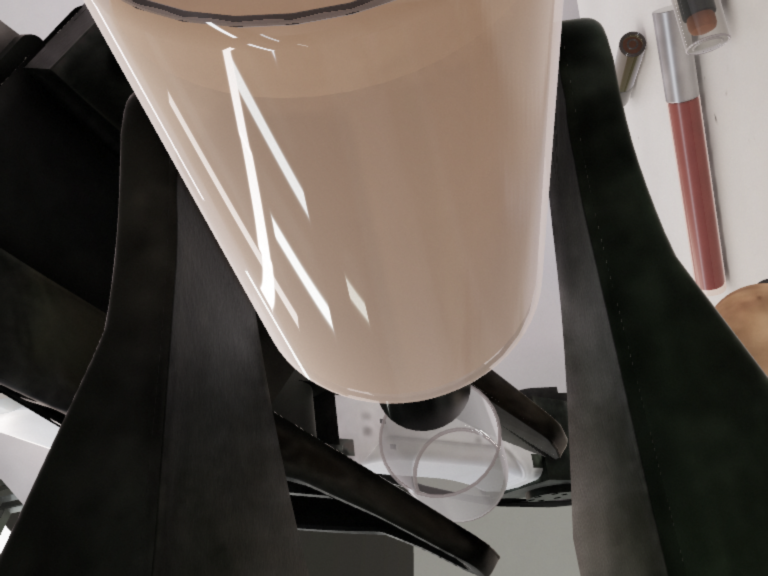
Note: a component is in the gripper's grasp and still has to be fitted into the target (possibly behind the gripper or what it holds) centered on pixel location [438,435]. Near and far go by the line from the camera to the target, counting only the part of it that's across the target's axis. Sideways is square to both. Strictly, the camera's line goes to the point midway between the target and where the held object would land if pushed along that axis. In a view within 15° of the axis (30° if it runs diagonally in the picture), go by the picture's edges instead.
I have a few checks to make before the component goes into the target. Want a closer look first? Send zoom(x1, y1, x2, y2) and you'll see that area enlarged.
zoom(170, 150, 540, 520)
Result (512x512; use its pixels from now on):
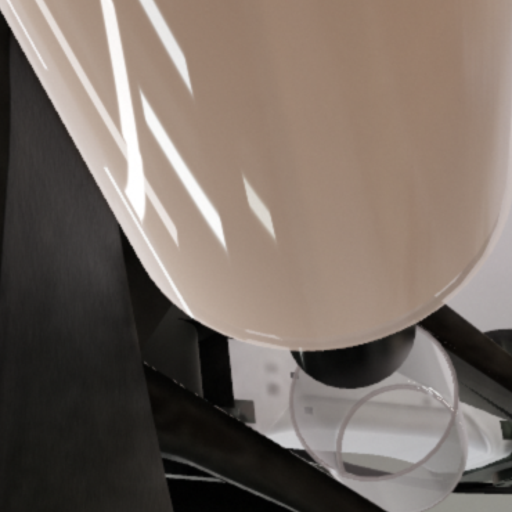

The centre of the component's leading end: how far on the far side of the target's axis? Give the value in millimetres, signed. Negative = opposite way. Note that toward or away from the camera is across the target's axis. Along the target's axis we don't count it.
4

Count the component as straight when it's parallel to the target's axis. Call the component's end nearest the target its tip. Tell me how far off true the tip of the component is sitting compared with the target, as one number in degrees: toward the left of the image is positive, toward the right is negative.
6°

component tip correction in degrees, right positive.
6

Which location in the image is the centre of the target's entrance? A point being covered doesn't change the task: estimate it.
(372, 394)

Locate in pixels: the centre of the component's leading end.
(351, 331)

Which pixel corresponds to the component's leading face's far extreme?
(324, 279)

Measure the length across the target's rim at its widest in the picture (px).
164

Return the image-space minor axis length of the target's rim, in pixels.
153

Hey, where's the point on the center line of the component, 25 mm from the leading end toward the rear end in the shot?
(331, 238)

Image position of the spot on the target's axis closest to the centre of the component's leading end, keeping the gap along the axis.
(356, 366)

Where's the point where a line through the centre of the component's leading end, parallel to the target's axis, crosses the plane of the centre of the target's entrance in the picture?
(367, 361)

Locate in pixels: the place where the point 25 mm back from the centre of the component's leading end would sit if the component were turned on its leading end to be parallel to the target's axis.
(308, 246)
